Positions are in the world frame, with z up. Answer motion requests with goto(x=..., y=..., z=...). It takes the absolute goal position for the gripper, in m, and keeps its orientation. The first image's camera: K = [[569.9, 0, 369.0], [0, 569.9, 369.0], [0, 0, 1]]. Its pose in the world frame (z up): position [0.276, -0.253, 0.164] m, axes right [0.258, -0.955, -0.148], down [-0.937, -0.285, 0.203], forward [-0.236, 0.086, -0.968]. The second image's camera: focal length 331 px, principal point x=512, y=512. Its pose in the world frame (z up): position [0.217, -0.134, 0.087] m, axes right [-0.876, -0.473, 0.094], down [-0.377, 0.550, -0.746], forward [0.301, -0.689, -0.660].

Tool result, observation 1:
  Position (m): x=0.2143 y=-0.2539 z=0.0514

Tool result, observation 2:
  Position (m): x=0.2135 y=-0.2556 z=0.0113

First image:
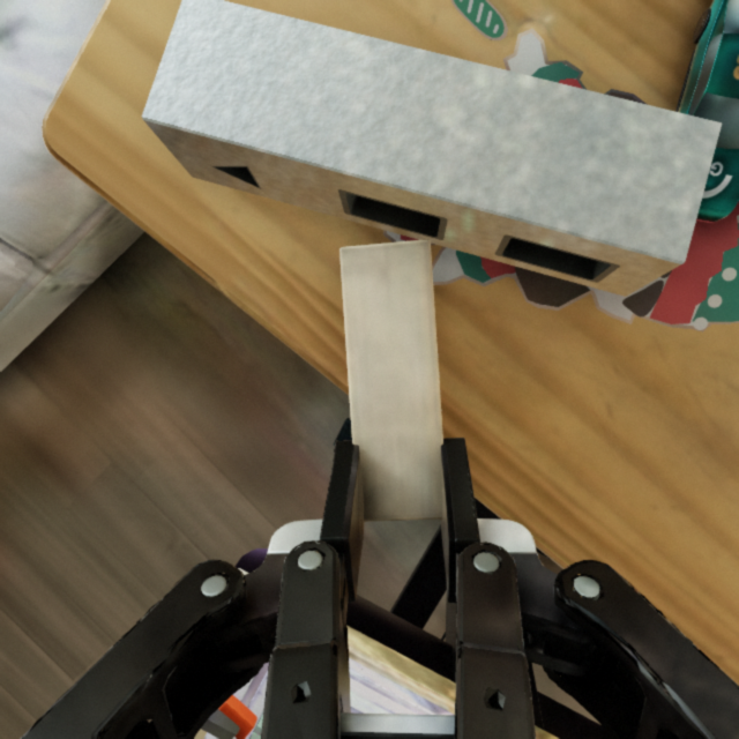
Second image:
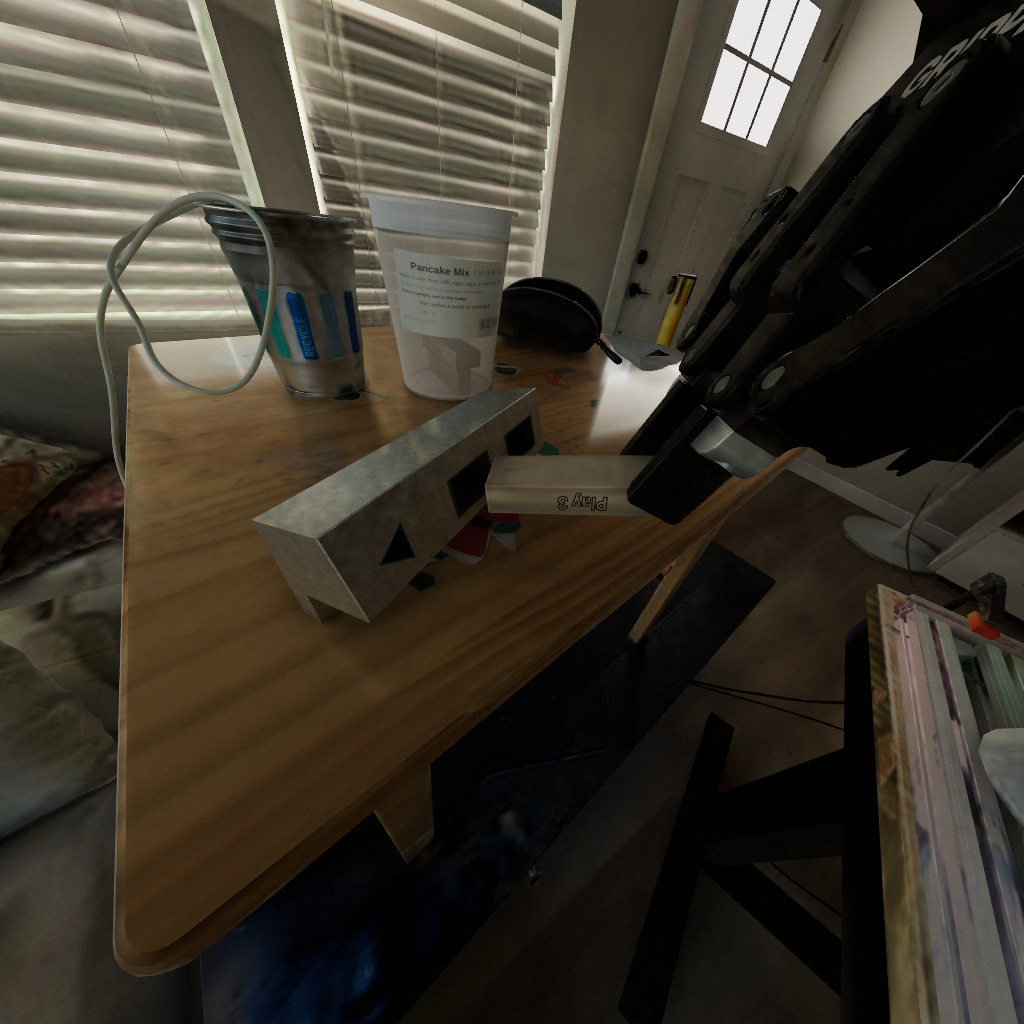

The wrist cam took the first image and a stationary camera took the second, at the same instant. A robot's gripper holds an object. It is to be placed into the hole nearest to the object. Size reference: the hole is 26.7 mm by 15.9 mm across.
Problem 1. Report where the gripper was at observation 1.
x=0.2143 y=-0.2539 z=0.0514
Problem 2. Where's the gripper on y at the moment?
-0.2556 m
